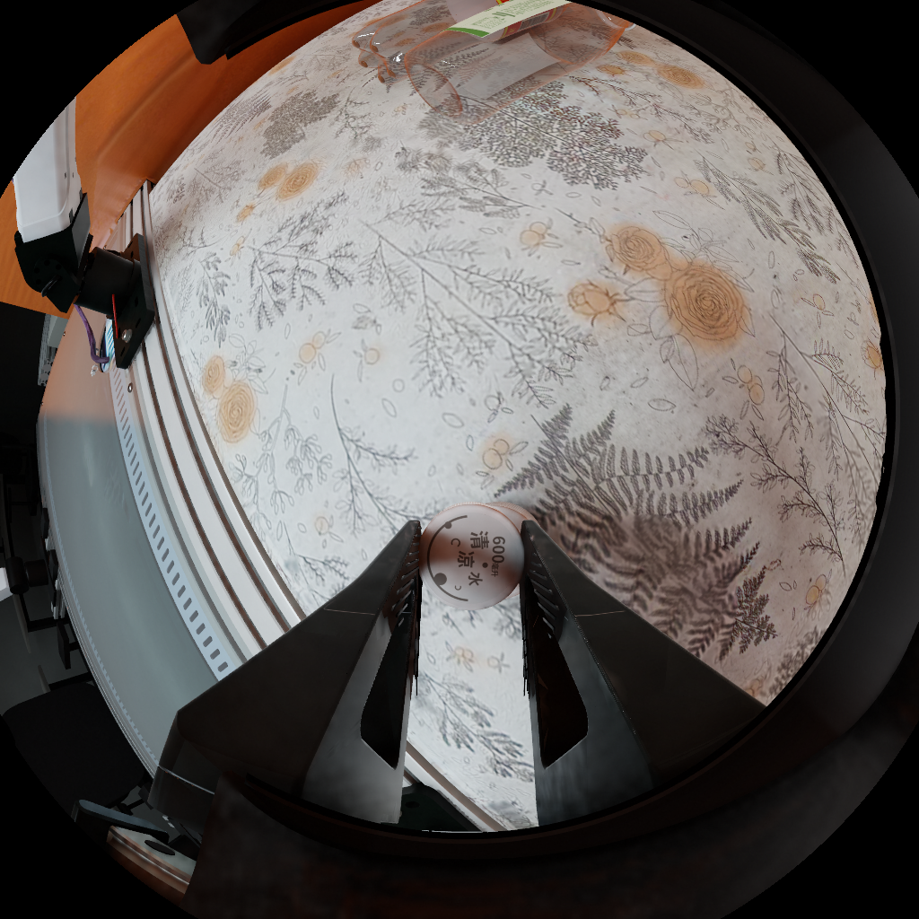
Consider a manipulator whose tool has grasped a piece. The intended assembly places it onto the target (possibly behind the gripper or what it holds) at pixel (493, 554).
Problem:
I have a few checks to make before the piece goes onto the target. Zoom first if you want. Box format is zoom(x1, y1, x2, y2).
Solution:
zoom(330, 400, 590, 660)
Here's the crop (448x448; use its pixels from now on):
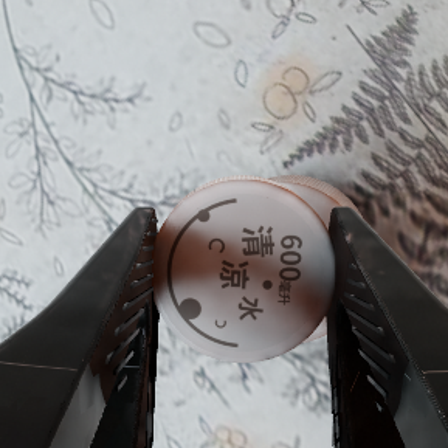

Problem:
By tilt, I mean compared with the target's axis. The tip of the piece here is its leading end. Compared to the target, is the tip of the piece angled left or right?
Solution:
Left.

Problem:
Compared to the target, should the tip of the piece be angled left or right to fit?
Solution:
Right.

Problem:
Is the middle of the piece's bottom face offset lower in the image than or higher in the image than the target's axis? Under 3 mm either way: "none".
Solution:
Higher

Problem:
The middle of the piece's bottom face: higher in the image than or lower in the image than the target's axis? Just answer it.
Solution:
Higher

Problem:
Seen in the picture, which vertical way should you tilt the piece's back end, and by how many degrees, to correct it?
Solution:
Down, 4°

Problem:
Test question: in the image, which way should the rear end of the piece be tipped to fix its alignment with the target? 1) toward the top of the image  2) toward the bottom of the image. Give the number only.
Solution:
2
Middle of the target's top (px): x=281, y=266
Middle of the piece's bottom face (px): x=242, y=260
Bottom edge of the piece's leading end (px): x=241, y=341
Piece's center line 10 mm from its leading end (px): x=243, y=268
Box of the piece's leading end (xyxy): [157, 175, 326, 341]
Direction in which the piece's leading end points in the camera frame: [0.01, 0.11, 0.99]
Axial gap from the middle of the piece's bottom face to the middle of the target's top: 33.9 mm
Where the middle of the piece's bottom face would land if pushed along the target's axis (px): x=277, y=228
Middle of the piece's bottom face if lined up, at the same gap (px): x=247, y=309
